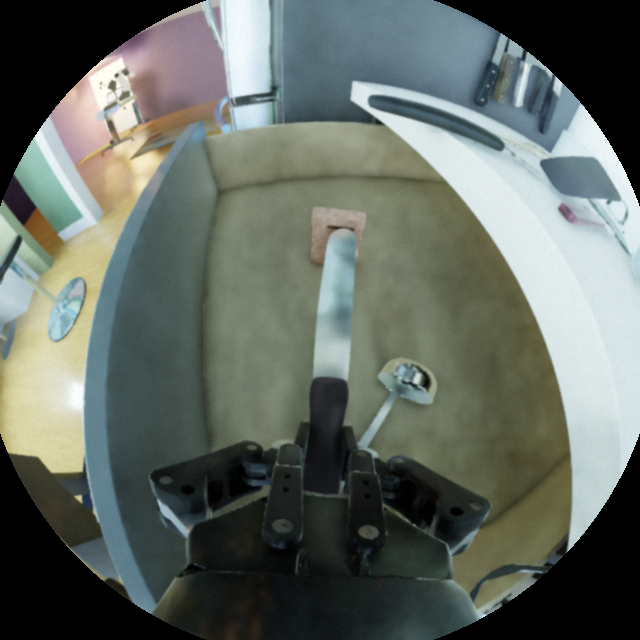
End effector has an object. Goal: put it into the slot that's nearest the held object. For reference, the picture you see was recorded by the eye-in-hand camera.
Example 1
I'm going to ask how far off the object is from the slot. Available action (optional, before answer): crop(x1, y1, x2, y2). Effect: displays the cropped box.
crop(300, 210, 400, 310)
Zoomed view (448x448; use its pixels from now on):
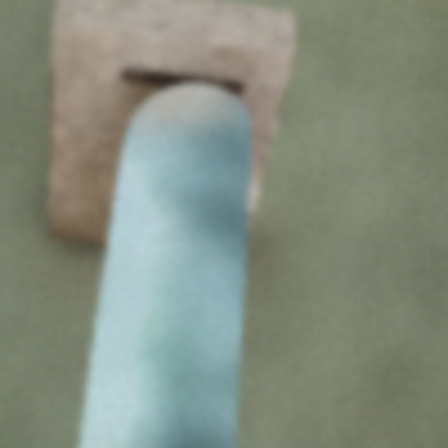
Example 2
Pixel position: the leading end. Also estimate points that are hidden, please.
(192, 83)
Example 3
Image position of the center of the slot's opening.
(182, 82)
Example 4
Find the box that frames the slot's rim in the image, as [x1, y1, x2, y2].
[119, 68, 244, 95]
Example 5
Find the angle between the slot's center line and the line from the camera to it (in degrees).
42
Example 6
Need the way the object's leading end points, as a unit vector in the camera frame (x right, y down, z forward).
[0.12, -0.90, 0.43]
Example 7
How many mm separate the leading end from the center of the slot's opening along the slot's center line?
3 mm
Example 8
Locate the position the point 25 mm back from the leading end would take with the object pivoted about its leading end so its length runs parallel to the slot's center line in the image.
(188, 160)
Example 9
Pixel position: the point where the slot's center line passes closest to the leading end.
(181, 90)
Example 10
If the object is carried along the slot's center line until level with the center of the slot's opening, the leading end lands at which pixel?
(193, 75)
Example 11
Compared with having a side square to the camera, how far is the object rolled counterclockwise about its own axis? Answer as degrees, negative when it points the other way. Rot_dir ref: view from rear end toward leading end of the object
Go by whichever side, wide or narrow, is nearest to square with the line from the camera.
+11
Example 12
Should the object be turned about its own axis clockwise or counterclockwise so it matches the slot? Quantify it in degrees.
14 deg clockwise
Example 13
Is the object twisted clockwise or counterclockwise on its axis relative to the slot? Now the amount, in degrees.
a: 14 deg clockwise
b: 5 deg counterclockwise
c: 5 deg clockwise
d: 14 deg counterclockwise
d
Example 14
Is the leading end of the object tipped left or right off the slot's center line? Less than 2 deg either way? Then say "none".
none
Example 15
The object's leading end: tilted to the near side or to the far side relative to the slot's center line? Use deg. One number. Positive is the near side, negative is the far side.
0
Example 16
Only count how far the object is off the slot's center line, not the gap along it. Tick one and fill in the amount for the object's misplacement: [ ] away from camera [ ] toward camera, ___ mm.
Toward camera, 3 mm
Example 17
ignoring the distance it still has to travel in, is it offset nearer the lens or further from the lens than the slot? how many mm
nearer the lens, 3 mm
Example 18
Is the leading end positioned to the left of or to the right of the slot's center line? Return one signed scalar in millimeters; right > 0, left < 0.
+2
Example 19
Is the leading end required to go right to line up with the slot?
No
